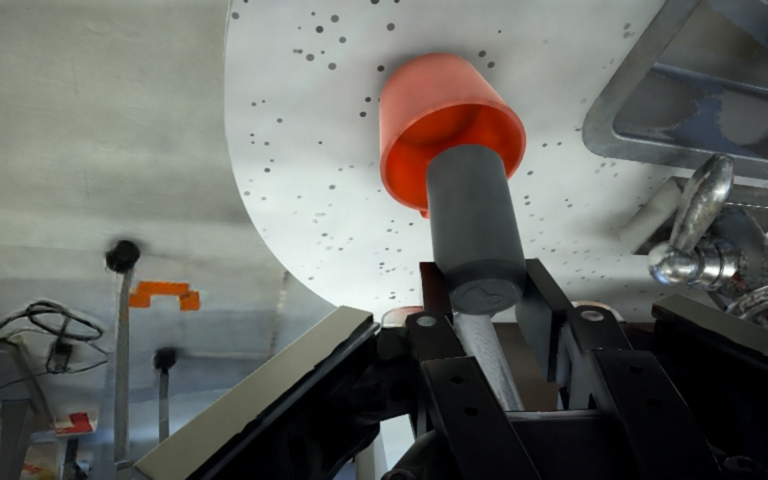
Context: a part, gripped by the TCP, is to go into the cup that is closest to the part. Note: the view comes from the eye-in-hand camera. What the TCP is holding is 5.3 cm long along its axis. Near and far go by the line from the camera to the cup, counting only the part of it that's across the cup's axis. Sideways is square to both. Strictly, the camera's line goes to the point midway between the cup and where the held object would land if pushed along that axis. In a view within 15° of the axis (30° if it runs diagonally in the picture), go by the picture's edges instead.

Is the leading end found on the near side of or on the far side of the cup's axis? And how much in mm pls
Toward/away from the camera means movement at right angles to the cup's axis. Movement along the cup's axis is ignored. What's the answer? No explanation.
near side, 7 mm

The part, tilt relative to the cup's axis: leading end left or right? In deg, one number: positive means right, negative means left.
9

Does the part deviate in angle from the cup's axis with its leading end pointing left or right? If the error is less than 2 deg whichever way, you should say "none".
right

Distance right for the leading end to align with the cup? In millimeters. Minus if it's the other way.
-2

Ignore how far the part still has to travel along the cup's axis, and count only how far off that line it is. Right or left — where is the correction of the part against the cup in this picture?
Left
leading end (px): x=463, y=169
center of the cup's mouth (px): x=453, y=162
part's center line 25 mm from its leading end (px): x=472, y=223
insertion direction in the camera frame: [-0.17, -0.77, 0.61]
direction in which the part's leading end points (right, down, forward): [-0.02, -0.80, 0.59]
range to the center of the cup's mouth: 20.6 cm
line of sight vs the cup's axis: 46 deg
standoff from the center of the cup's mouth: 12 mm
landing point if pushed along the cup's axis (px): x=455, y=146
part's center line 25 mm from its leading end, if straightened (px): x=484, y=221
